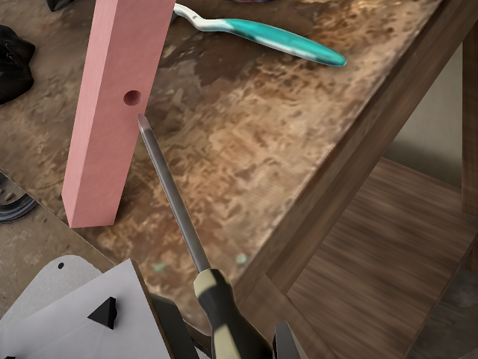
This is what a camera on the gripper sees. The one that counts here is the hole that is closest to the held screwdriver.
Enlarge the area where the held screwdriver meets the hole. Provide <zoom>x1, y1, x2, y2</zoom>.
<zoom>100, 60, 200, 160</zoom>
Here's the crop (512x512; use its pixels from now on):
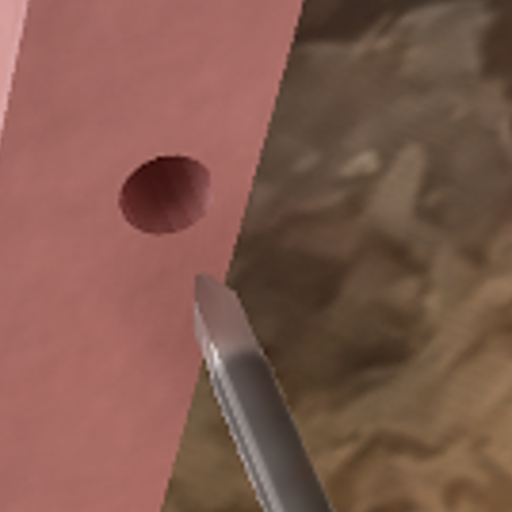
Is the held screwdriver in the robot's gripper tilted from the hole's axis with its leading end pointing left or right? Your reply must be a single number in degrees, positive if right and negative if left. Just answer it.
1
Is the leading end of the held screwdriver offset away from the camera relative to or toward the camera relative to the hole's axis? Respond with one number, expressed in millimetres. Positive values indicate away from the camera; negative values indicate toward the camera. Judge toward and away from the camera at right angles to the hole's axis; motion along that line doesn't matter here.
3.2
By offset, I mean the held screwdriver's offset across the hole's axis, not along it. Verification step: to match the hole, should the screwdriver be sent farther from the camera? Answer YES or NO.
NO
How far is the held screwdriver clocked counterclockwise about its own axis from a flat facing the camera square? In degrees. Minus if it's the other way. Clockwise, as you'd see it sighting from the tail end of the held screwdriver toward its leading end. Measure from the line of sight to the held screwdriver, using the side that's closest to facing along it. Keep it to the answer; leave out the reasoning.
-17
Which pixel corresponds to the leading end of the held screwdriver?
[199, 277]
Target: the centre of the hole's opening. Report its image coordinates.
[167, 195]
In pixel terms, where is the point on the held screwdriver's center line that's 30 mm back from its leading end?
[294, 501]
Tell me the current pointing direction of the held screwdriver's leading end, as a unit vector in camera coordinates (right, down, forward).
[-0.38, -0.71, 0.60]
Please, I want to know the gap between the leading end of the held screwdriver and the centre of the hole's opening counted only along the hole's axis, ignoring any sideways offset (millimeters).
8.5 mm
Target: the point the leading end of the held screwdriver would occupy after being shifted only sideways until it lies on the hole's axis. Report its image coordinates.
[192, 250]
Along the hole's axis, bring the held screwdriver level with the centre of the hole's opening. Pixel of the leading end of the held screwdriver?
[175, 222]
